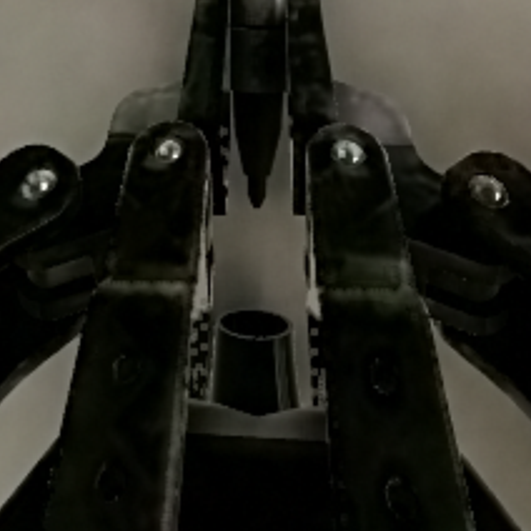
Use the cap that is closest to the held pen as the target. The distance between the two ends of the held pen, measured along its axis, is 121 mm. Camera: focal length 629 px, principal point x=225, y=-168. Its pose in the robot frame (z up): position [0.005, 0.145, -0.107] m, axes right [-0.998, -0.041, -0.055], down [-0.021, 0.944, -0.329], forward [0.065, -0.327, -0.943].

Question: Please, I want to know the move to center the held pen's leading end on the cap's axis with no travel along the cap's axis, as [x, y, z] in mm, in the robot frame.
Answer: [0.0, 0.1, -4.5]

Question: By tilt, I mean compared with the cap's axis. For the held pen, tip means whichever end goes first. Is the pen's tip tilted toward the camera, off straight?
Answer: No.

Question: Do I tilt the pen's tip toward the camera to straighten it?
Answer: Yes.

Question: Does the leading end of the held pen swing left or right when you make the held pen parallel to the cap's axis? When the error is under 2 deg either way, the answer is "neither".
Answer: neither
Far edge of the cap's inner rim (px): x=254, y=310
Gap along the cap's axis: 2.1 cm
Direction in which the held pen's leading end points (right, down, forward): [-0.03, 0.98, -0.22]
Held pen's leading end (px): x=256, y=208

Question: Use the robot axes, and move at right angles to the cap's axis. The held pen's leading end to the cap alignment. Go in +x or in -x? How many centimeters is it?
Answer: 0.0 cm

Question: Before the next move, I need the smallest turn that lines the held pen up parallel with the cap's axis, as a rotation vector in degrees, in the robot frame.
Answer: [8, 0, 0]

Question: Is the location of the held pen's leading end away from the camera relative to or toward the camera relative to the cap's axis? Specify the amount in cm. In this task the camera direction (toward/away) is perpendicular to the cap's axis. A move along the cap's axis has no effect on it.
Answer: Toward, 0.5 cm
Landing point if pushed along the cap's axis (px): x=254, y=332
